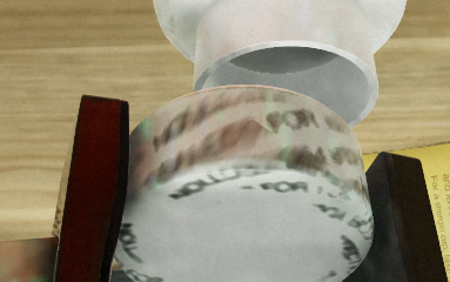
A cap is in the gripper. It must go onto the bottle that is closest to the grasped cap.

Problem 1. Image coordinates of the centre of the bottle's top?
(285, 98)

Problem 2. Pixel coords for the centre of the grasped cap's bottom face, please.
(242, 161)

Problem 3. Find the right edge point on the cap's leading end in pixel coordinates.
(360, 155)

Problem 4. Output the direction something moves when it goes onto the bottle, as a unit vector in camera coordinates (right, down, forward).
[-0.04, -0.85, 0.53]

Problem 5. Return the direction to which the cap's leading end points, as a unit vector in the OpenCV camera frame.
[-0.06, -0.76, 0.65]

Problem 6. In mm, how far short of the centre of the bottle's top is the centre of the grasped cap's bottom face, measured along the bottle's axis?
10.5 mm

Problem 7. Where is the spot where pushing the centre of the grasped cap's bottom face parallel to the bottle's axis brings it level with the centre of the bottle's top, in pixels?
(241, 107)

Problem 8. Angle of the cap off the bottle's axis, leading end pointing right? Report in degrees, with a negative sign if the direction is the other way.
-1

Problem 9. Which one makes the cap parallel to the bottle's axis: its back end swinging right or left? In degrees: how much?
1 degree left

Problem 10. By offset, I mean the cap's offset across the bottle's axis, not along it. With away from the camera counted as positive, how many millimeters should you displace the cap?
-2.1 mm

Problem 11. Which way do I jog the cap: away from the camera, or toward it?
toward

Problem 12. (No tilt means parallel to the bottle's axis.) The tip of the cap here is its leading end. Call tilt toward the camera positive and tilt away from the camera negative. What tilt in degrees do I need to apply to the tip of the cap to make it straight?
+9°
